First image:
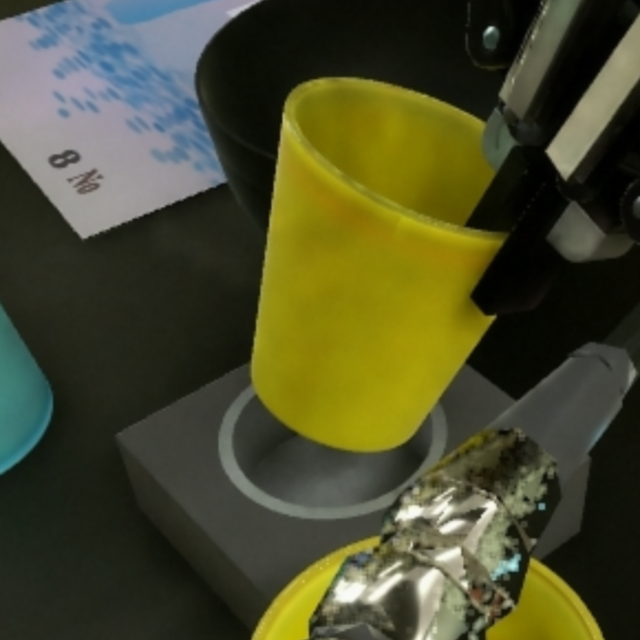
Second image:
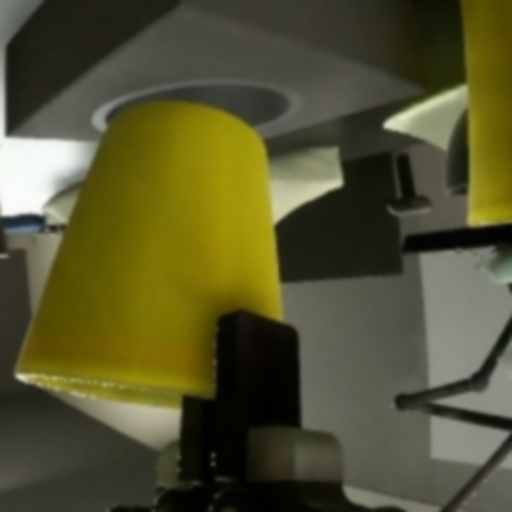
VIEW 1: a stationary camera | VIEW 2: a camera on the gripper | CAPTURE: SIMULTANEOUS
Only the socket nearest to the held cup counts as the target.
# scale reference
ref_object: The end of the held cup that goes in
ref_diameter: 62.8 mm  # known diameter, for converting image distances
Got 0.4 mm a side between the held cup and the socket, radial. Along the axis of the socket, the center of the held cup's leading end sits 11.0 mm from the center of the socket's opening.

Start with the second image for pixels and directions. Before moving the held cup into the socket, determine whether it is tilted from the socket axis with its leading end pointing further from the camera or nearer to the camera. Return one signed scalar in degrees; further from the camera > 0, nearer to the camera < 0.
20

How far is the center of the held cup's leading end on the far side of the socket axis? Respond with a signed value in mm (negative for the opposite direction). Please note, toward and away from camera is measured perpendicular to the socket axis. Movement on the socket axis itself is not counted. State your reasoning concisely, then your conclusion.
The second image: leading end at (184, 147), socket at (198, 115)
The first image: leading end at (335, 395), socket at (332, 431)
Let g be the gap along the axis, d the offset away from the second image's camera, and s the offset to the right in the second image
s ≈ -5.4 mm
In the second image it looks 10.4 mm out along the axis: 0.96 g + 0.27 d = 10.4
In the first image it looks 2.3 mm across the axis (right is positive): -0.95 d - 0.32 s = 2.3
Solving: g = 11.0 mm, d = -0.6 mm
So: -0.6

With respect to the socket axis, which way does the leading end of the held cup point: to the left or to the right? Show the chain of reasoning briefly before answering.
Leading end at (184, 147)
50 mm back along its center line: (164, 290)
If it were straight, that would be at (198, 296)
The difference has a component of 30.3 px to the left
At about 3.18 px/mm, that's 30.3 / 3.18 = 9.5 mm
Its rear end leans asin(9.5 / 50) = 11° that way, so its leading end points to the right
So: Right

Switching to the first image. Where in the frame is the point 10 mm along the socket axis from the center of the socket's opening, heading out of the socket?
(329, 408)

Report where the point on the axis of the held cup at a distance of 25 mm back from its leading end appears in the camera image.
(360, 330)

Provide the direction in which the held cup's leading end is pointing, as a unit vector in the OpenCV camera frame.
[-0.34, 0.69, 0.64]

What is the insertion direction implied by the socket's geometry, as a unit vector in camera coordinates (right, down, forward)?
[0.03, 0.64, 0.77]

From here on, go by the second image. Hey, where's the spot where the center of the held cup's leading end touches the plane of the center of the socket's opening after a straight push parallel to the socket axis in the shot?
(182, 116)

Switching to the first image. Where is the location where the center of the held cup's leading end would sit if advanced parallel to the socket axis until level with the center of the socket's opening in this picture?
(338, 420)

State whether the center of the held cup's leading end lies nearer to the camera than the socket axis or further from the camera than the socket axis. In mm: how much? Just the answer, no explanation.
Further, 4.9 mm

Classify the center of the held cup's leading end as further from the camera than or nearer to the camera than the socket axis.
Further
